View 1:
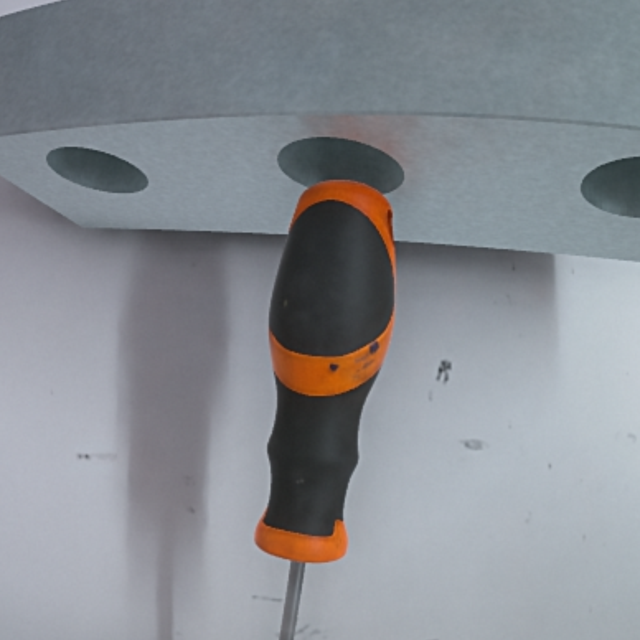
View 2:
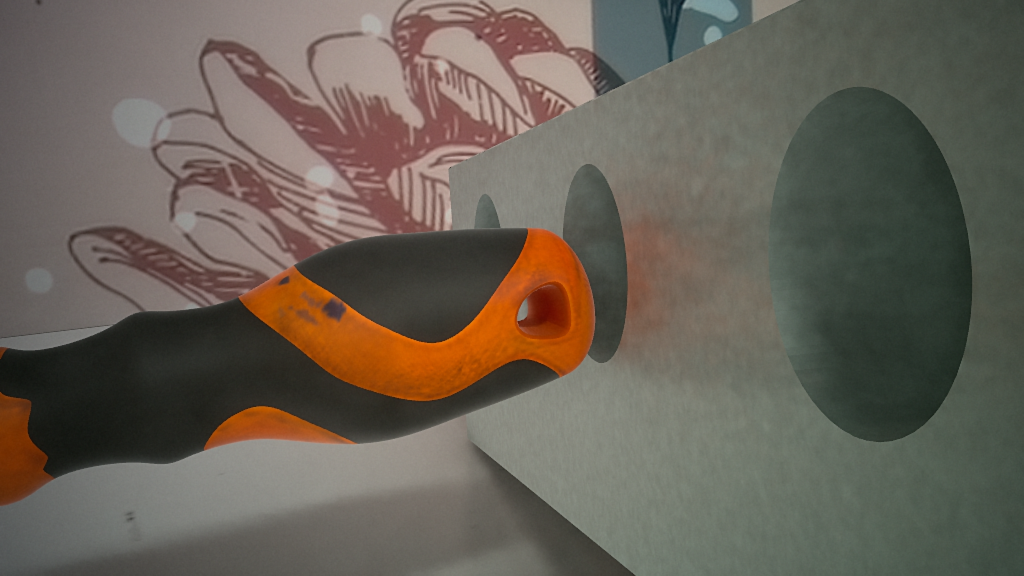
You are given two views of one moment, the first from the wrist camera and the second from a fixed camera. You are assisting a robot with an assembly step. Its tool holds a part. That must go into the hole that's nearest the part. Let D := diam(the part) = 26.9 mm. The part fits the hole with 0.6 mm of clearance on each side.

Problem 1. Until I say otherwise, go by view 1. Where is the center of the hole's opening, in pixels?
(340,169)

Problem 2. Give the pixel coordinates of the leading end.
(348,184)

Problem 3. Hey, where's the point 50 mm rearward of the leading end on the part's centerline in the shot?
(318,413)

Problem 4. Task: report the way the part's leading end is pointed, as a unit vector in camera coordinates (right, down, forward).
[0.14, -0.99, 0.05]

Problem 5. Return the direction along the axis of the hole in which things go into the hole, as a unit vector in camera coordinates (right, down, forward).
[0.17, -0.97, 0.19]

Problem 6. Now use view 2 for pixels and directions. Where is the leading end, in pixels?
(585,293)

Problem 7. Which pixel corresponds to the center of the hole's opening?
(592,263)

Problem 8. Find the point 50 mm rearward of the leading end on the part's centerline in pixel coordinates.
(223,376)

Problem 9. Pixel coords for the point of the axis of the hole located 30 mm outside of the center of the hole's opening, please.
(379,280)

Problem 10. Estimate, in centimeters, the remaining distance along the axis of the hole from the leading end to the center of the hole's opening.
0.16 cm

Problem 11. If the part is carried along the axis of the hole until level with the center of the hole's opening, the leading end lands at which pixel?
(596,292)

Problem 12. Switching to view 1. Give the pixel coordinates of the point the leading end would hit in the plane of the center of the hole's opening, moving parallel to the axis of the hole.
(349,177)

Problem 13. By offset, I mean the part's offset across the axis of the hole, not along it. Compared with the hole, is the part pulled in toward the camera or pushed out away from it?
Pushed out

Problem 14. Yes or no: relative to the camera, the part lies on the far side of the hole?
Yes

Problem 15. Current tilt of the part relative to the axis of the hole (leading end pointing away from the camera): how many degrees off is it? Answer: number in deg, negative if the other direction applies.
-8

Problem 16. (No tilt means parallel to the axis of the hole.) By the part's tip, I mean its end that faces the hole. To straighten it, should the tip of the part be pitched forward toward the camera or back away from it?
The tip should be pitched back away from the camera.

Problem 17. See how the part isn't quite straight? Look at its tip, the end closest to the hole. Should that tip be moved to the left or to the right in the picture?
Right

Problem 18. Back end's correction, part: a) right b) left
b
